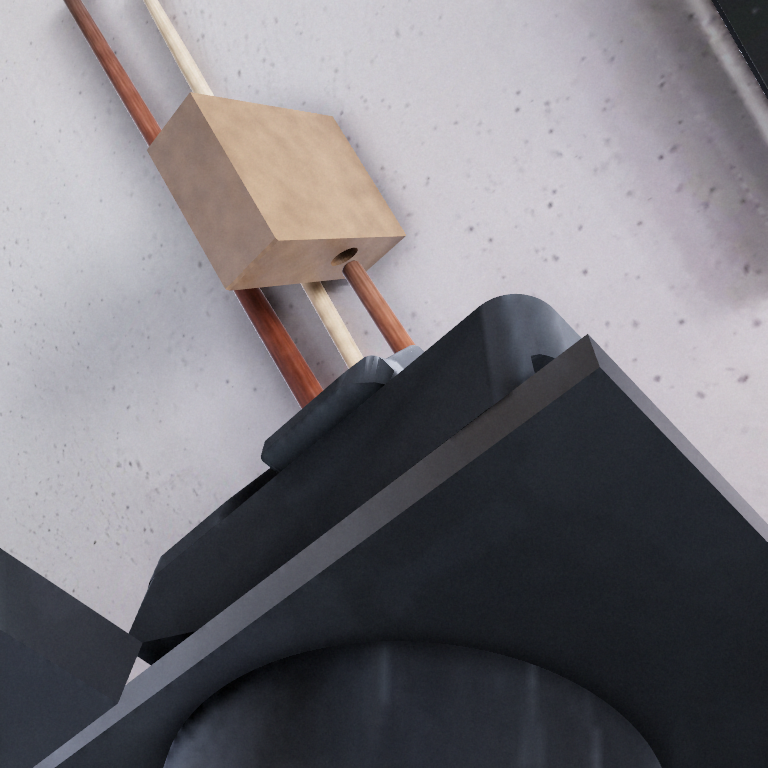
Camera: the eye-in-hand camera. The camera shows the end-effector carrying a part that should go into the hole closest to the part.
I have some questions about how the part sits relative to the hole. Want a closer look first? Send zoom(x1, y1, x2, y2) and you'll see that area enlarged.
zoom(300, 230, 440, 370)
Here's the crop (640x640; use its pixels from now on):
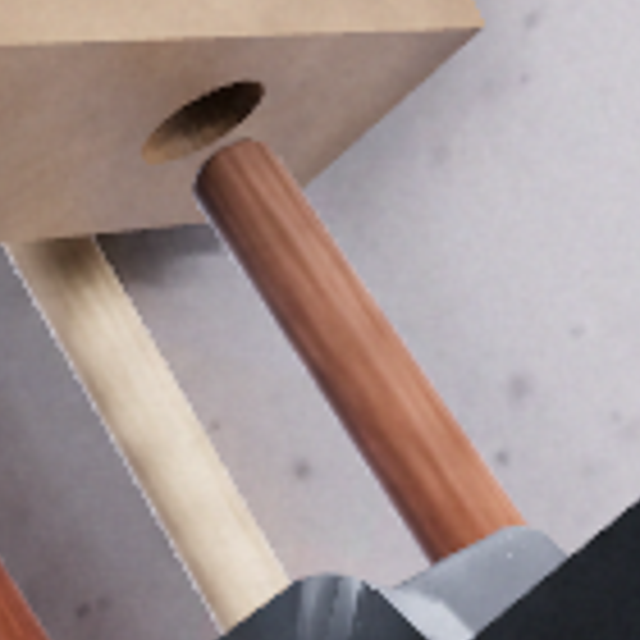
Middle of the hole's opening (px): (202, 122)
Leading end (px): (225, 160)
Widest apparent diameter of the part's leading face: 93 px
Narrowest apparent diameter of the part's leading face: 37 px
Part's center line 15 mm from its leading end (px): (376, 391)
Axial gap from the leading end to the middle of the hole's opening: 2.5 mm
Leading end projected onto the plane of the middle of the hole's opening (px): (201, 121)
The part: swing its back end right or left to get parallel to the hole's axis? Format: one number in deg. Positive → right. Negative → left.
-2
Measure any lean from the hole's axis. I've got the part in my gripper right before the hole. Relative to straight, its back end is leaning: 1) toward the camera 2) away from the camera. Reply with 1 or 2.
1
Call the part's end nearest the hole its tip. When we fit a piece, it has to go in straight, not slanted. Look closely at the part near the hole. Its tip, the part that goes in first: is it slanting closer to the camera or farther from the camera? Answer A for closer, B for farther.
B
